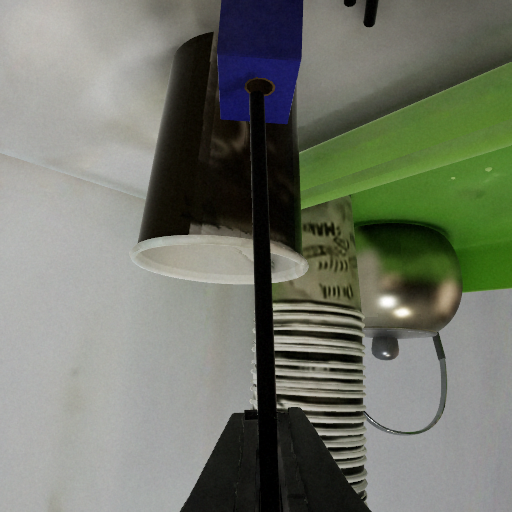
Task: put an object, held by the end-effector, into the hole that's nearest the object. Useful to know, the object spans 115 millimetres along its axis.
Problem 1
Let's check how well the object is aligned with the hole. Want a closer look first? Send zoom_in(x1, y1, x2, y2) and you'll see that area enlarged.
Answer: zoom_in(140, 20, 350, 230)
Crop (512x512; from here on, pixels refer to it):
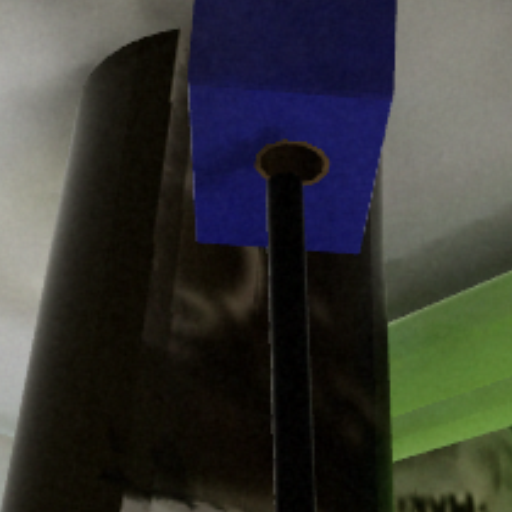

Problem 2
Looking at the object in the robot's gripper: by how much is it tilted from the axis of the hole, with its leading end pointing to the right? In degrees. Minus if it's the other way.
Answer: -4

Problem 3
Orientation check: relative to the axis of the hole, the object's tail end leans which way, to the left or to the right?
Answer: right

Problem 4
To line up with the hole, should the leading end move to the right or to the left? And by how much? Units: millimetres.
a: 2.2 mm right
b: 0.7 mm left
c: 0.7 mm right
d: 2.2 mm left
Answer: c

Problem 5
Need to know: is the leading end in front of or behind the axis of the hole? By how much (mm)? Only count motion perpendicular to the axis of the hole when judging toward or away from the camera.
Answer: in front, 5.9 mm

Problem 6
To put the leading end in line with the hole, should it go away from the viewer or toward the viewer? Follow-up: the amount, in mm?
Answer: away, 5.9 mm

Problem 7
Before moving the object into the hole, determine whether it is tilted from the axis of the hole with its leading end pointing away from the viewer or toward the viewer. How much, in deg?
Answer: away, 5°

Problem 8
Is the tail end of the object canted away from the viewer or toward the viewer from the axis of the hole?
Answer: toward
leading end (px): [284, 184]
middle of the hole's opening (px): [292, 164]
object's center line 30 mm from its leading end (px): [292, 421]
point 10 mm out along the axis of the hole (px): [287, 237]
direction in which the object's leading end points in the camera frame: [-0.03, -0.94, 0.33]
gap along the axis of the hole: 6.9 mm
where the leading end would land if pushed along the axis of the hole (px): [287, 132]
